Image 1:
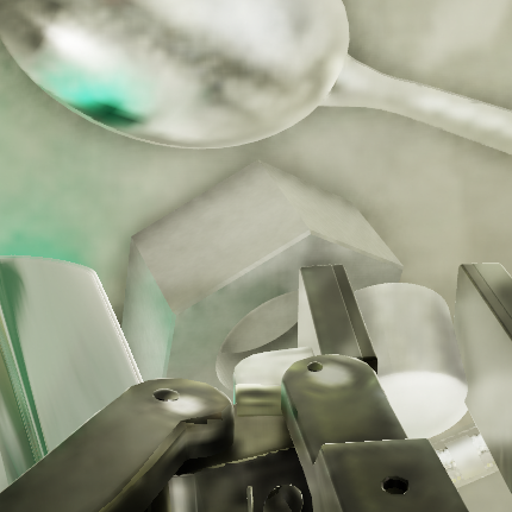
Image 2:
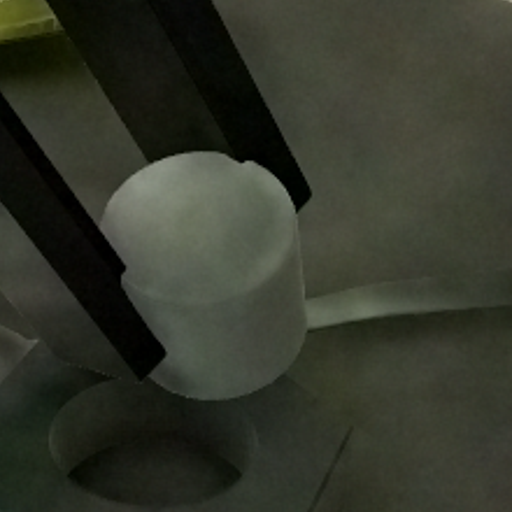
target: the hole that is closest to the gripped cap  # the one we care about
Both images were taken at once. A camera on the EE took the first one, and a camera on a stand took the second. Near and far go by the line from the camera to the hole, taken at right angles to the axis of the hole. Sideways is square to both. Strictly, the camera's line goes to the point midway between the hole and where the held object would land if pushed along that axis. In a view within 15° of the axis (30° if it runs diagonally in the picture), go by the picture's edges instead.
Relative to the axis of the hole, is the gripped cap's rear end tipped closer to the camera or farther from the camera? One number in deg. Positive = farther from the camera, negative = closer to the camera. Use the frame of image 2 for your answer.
-18

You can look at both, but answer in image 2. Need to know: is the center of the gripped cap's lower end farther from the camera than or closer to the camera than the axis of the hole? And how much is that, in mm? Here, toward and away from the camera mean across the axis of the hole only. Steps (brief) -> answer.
Image 2: leading end at (218, 325), hole at (154, 436)
Image 1: leading end at (383, 323), hole at (282, 343)
Let g be the gap along the axis, d the offset away from image 2's camera, and s the offset to the right in image 2
s ≈ 8.1 mm
In image 2 it looks 14.3 mm out along the axis: 0.78 g + 0.63 d - 0.02 s = 14.3
In image 1 it looks 17.0 mm across the axis (right is positive): 0.94 d + 0.35 s = 17.0
Solving: g = 6.4 mm, d = 15.1 mm
Answer: 15.1 mm farther

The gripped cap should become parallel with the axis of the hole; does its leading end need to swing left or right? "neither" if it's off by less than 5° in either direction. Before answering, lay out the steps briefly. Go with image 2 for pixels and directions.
Leading end at (218, 325)
10 mm back along its center line: (207, 272)
If it were straight, that would be at (219, 254)
The difference has a component of 12.8 px left
At about 8.19 px/mm, that's 12.8 / 8.19 = 1.6 mm
Its rear end leans asin(1.6 / 10) = 9° that way, so its leading end points right
Answer: Left

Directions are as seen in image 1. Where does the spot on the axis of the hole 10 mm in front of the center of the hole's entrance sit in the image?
(307, 383)

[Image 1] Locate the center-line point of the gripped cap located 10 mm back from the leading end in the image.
(393, 370)

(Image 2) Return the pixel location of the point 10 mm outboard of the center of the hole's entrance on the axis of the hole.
(152, 369)

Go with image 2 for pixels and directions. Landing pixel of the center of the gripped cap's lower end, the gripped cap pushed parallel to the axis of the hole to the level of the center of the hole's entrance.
(217, 366)

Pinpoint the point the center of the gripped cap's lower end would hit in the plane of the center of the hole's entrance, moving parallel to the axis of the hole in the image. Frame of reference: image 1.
(365, 299)
